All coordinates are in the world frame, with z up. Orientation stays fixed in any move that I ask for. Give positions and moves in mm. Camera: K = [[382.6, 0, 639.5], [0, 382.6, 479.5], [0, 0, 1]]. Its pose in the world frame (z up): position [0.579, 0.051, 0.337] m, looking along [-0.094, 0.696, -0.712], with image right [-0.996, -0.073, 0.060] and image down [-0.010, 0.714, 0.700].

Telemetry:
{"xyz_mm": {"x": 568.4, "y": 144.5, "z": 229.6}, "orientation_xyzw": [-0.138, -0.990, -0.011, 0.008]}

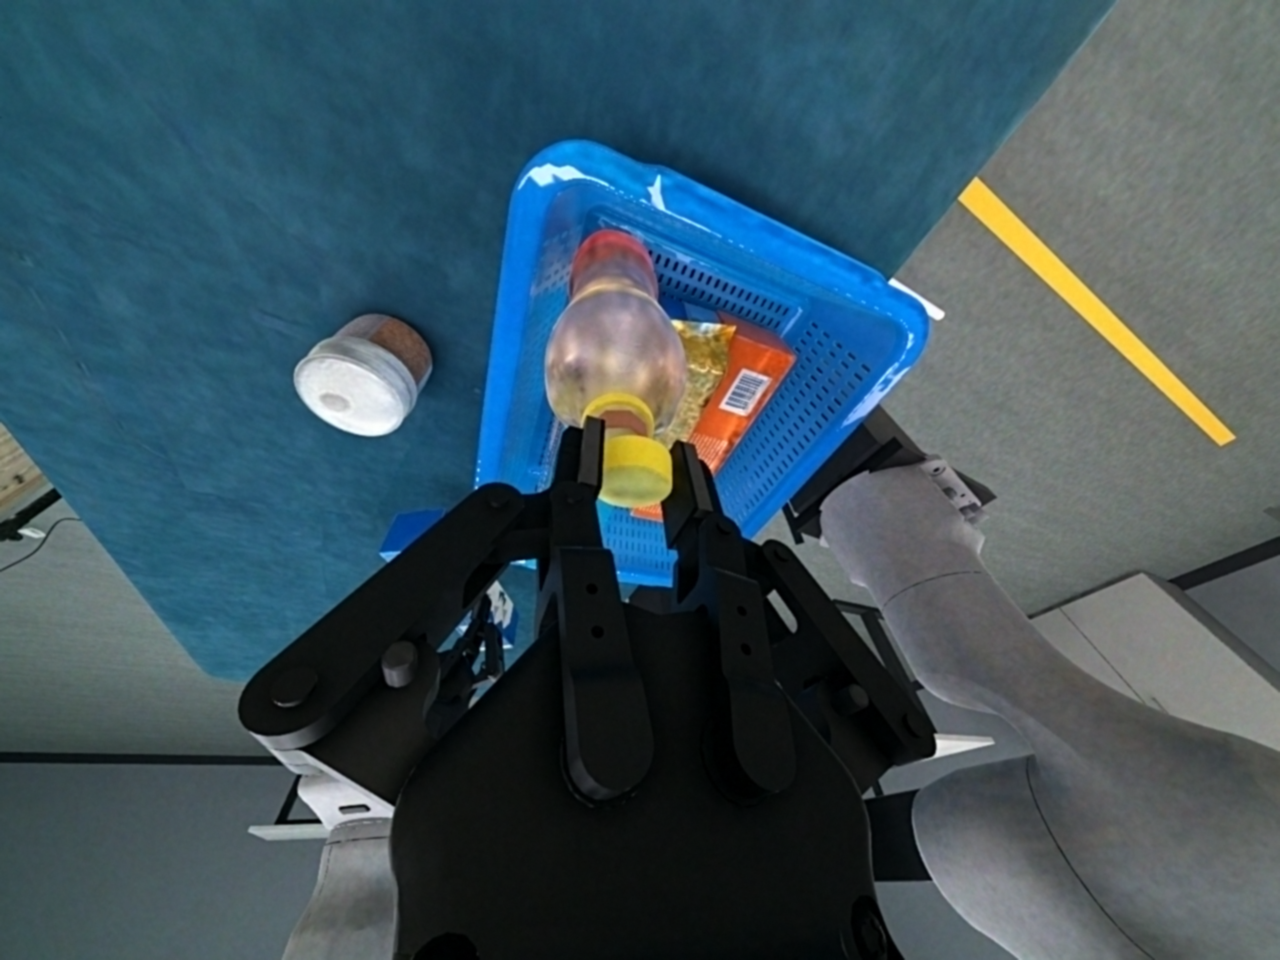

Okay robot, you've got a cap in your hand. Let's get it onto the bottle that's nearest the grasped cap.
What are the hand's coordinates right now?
{"x": 568.4, "y": 144.5, "z": 229.6}
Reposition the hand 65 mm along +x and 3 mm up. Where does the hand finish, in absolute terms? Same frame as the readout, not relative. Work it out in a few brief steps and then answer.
Now at {"x": 568.4, "y": 144.5, "z": 229.6}
Move by {"x": 65.0, "y": 0.0, "z": 3.0}
x: 568.4 + 65.0 = 633.4
y: 144.5 + 0.0 = 144.5
z: 229.6 + 3.0 = 232.6
Final answer: {"x": 633.4, "y": 144.5, "z": 232.6}
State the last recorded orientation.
[-0.138, -0.990, -0.011, 0.008]
